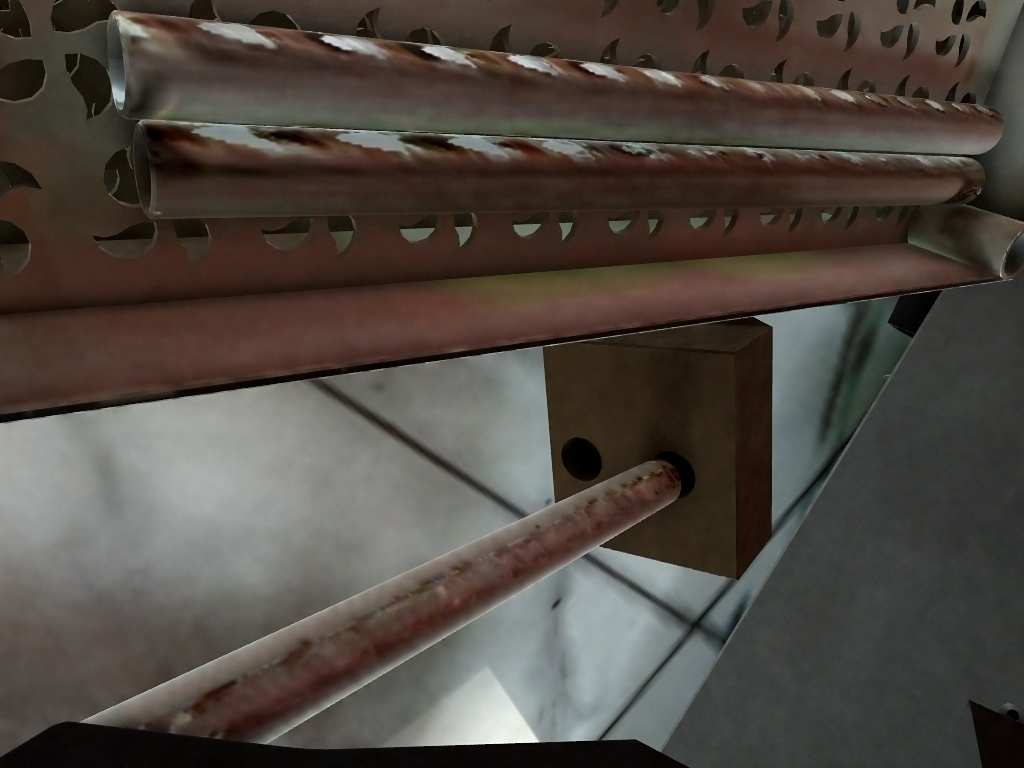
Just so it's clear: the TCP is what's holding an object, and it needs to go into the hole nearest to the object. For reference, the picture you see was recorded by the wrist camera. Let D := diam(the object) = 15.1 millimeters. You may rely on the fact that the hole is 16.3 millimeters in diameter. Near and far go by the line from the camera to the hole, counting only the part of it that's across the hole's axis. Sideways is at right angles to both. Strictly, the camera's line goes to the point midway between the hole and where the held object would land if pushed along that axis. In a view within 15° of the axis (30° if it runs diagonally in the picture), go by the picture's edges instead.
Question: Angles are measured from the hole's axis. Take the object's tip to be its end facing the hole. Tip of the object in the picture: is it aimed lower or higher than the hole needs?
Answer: lower
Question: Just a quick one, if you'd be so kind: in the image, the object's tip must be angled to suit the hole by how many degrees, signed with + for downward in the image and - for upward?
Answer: -6°
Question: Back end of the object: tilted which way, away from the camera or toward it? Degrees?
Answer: Toward the camera, 8°
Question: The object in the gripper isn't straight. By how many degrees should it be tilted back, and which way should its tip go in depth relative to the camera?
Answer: 8°, tip toward the camera
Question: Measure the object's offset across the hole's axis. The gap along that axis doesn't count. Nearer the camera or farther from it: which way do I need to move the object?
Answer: Nearer the camera.
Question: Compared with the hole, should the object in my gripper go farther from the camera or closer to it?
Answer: It should go closer to the camera.
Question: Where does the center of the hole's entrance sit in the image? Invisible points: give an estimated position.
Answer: [671, 475]
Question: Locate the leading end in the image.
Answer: [659, 481]
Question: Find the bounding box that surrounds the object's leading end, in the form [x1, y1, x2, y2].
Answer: [638, 458, 681, 504]
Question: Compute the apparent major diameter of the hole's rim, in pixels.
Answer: 52 px
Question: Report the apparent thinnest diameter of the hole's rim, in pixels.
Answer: 42 px
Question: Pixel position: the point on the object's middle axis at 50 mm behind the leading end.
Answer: [583, 521]
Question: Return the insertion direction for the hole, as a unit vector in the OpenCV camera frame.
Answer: [0.58, -0.28, 0.77]
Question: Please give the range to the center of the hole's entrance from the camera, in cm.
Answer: 26.2 cm
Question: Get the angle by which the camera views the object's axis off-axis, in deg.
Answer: 28 degrees
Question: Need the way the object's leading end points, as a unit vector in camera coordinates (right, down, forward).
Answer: [0.56, -0.12, 0.82]
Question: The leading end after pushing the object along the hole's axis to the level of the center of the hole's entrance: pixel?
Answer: [663, 478]
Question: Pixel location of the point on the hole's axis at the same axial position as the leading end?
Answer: [667, 478]
